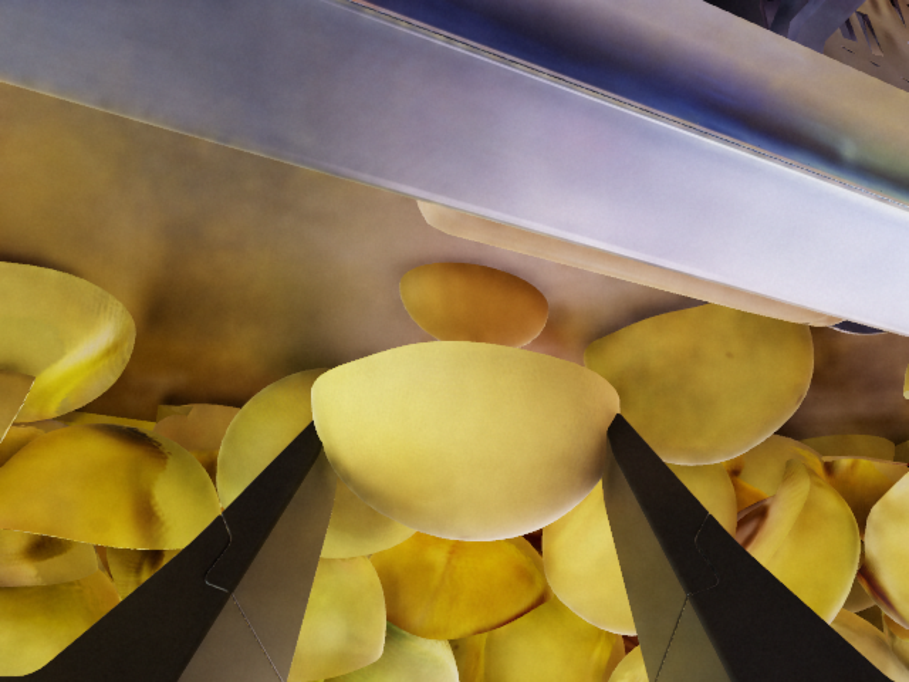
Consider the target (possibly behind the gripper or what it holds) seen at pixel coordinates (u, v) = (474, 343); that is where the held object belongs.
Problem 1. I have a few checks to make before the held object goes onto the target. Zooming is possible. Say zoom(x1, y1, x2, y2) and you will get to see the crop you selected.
zoom(330, 160, 780, 610)
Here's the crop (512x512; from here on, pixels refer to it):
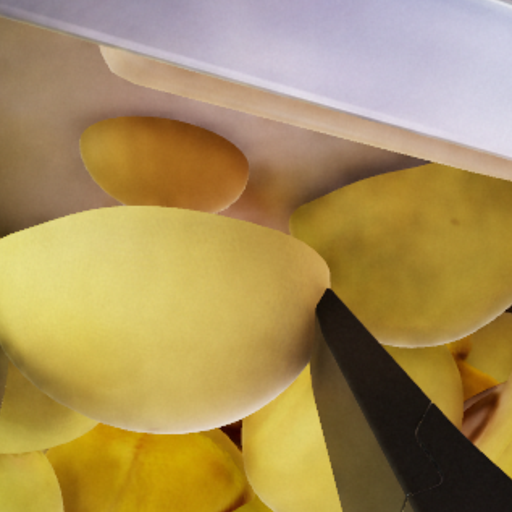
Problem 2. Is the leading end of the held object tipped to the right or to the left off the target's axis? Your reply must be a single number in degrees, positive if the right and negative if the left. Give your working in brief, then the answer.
Leading end at (158, 278)
20 mm back along its center line: (160, 379)
If it were straight, that would be at (158, 378)
The difference has a component of 1.6 px to the right
At about 5.4 px/mm, that's 1.6 / 5.4 = 0.3 mm
Its tail end leans asin(0.3 / 20) = 1° that way, so its leading end points to the left
So: -1
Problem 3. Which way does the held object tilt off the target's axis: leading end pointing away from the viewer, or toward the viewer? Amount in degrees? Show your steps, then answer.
If it were straight, the held object would be seen about 66° from end-on
It's seen about 68° from end-on
Its tail end leans 68 - 66 = 2° away from the viewer, so its leading end points toward the viewer
So: toward, 2°
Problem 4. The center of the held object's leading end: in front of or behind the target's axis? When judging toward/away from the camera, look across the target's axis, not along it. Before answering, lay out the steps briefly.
Leading end at (158, 278), target at (165, 208)
Gap along the axis ≈ 20.2 mm
Pushed straight on, it lands at (157, 189)
Its miss has a component of 18.6 px toward the viewer
Scale that way ≈ 2.3 px/mm
Offset = 18.6 / 2.3 = 8.1 mm
So: in front
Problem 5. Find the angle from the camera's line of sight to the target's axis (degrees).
61°
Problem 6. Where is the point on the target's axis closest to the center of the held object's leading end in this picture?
(166, 294)
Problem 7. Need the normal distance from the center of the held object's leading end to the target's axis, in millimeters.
8.3 mm
